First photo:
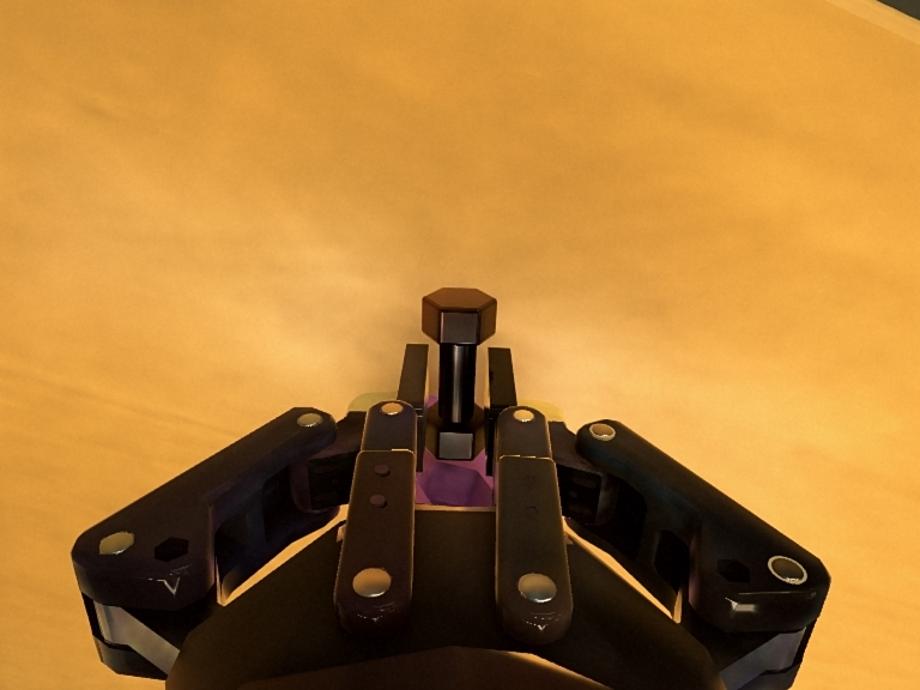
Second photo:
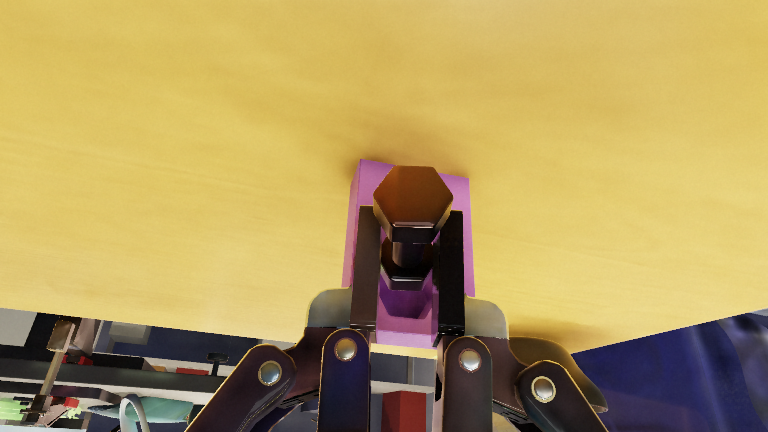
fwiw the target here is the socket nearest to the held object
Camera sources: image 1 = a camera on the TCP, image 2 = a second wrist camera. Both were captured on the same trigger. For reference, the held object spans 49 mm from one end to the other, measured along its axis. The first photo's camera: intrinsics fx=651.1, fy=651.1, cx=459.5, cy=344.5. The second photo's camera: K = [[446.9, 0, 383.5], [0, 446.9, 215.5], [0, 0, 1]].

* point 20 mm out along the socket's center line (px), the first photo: (475, 438)
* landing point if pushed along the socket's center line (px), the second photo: (395, 279)
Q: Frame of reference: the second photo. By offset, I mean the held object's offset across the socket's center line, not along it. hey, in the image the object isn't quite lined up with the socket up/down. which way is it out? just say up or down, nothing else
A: up
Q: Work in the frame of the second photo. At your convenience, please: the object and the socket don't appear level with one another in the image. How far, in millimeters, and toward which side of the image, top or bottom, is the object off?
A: Toward the top, 2.4 mm
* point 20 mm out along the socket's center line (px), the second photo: (424, 268)
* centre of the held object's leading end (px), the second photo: (405, 267)
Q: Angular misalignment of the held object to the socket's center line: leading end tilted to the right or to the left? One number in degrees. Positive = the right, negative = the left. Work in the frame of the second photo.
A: 14
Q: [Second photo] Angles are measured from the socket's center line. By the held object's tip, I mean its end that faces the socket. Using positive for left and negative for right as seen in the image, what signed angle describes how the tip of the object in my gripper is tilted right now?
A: -14°
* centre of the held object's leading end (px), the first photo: (454, 446)
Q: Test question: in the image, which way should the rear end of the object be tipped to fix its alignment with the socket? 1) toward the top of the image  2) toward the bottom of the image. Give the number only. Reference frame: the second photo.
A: 2
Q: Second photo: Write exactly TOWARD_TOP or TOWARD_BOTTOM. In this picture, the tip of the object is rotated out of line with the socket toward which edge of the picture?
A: TOWARD_BOTTOM
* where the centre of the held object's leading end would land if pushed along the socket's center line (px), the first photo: (442, 481)
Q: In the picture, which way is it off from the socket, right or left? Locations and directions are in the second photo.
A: left
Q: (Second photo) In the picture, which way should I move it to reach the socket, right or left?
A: right
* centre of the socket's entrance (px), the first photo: (457, 488)
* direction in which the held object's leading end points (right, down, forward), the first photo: [-0.03, 0.92, 0.40]
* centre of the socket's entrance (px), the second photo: (407, 285)
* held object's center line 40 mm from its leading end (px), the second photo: (411, 211)
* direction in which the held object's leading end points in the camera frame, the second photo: [0.00, 0.49, 0.87]
